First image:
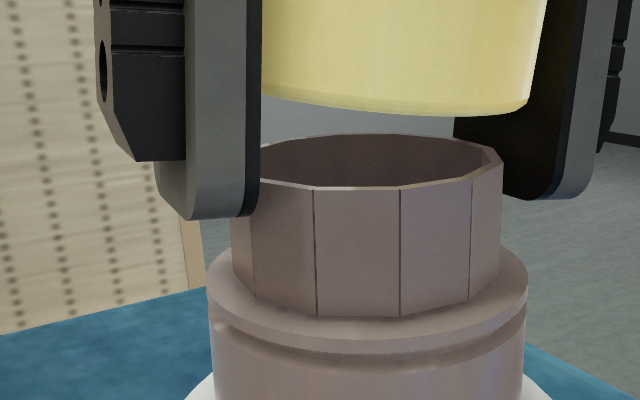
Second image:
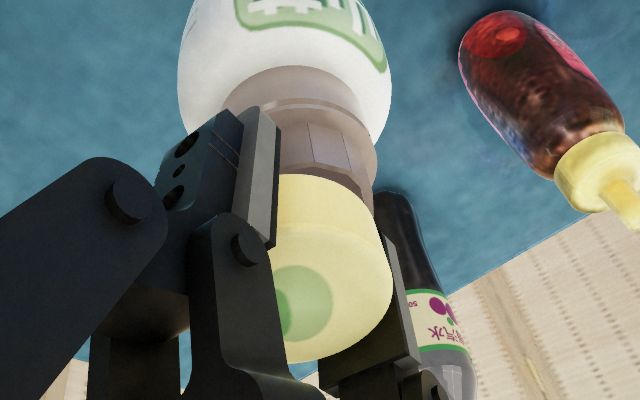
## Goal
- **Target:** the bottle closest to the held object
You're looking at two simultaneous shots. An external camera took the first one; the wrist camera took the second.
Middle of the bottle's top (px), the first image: (363, 155)
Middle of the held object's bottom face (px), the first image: (367, 88)
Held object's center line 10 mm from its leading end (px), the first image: (376, 8)
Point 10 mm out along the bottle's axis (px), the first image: (362, 76)
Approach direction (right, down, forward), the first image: [0.03, 0.96, 0.27]
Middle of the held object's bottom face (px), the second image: (287, 244)
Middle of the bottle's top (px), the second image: (303, 217)
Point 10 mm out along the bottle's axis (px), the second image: (308, 249)
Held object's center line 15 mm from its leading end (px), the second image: (293, 294)
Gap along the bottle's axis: 8 mm
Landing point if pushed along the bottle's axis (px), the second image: (285, 218)
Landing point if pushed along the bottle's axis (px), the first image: (368, 148)
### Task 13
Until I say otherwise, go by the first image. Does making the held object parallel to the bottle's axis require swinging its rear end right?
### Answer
No
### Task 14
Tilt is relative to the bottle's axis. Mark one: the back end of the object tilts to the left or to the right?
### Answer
right
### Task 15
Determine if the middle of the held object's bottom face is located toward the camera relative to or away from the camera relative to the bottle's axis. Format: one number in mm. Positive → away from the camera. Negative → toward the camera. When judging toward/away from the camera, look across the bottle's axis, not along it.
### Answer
+4
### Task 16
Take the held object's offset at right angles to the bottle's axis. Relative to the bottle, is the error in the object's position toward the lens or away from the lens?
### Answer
Away from the lens
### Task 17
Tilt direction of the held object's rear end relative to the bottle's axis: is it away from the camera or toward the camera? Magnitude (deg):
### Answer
Toward, 1.2°
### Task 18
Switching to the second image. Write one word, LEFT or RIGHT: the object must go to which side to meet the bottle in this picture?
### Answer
RIGHT
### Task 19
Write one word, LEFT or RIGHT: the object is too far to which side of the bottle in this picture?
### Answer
LEFT
